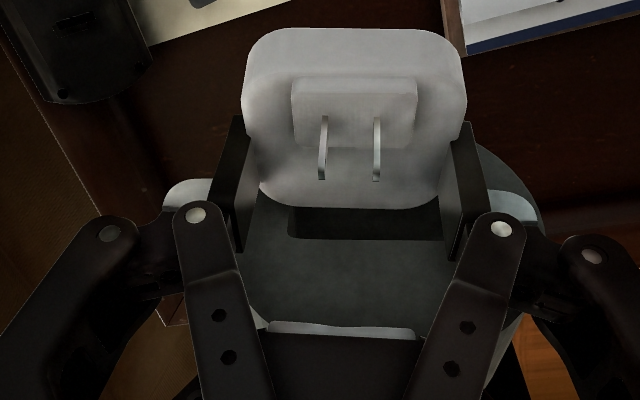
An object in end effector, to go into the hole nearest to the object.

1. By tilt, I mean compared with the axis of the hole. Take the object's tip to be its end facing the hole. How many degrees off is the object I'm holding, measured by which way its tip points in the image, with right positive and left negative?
-2°

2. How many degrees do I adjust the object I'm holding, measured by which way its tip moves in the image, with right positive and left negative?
2°

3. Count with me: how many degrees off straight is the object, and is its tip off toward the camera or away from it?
11 degrees, away from the camera.

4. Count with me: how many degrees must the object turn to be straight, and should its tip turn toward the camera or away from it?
11 degrees, toward the camera.

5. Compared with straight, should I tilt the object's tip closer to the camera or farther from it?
Closer to the camera.

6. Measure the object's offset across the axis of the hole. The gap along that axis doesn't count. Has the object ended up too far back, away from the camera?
Yes

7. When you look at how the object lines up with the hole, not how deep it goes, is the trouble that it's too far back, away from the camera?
Yes

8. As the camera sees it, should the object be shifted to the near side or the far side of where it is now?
the near side

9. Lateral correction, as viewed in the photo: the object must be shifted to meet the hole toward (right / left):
Right
